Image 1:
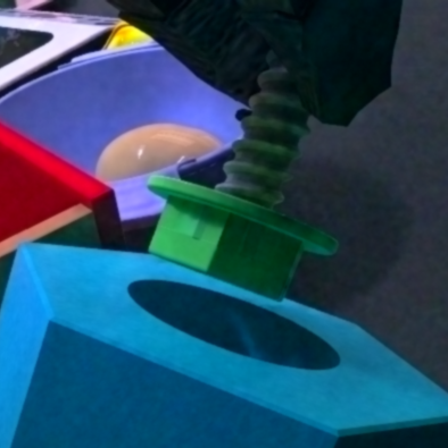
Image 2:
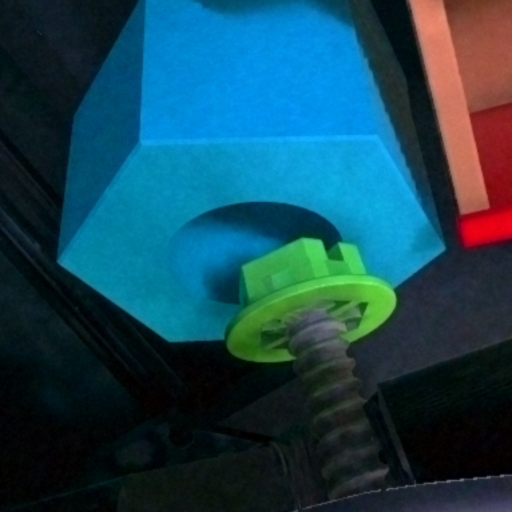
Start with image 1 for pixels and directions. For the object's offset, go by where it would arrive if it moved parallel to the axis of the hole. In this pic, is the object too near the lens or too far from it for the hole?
Too far
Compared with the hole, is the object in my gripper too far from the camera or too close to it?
It's too far from the camera.
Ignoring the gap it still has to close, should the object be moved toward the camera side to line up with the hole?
Yes
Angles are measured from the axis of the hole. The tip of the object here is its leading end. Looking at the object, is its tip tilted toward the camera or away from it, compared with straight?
toward
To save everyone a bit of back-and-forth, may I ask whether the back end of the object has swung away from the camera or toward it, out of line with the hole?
Away
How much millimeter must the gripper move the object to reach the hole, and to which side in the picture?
5.2 mm to the right
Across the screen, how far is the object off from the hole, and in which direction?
5.2 mm to the left
